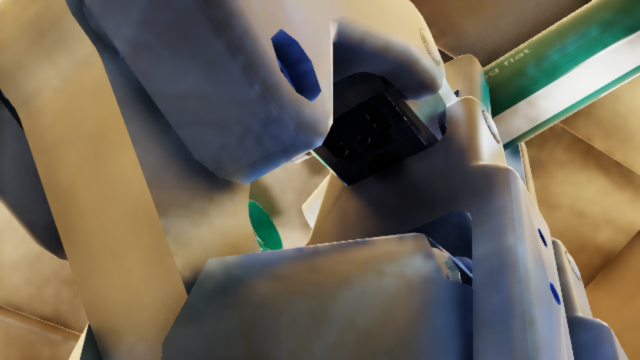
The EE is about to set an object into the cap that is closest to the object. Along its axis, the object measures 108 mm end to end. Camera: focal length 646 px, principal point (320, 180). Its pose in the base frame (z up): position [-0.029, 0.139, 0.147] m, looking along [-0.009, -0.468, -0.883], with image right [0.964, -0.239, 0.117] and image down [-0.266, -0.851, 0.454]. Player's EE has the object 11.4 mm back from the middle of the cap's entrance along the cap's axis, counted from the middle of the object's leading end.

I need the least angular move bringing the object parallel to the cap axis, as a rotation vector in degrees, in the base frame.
[0, 1, 0]
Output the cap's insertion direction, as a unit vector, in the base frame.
[-0.94, -0.35, -0.05]
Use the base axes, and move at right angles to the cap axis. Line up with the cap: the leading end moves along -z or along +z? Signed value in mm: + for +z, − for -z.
-3.9
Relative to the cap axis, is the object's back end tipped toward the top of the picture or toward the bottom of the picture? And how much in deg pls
0.7 deg down
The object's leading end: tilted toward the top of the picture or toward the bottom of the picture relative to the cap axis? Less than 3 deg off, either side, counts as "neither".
neither
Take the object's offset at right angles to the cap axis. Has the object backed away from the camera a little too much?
No
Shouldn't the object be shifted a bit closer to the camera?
No
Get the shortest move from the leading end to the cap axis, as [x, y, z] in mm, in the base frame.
[-0.9, 2.9, -3.9]
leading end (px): (312, 220)
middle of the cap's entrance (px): (264, 227)
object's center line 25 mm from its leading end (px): (405, 164)
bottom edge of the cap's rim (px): (280, 253)
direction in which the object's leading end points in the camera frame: [-0.83, 0.51, 0.22]
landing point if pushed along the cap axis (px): (272, 244)
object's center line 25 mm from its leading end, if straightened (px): (404, 162)
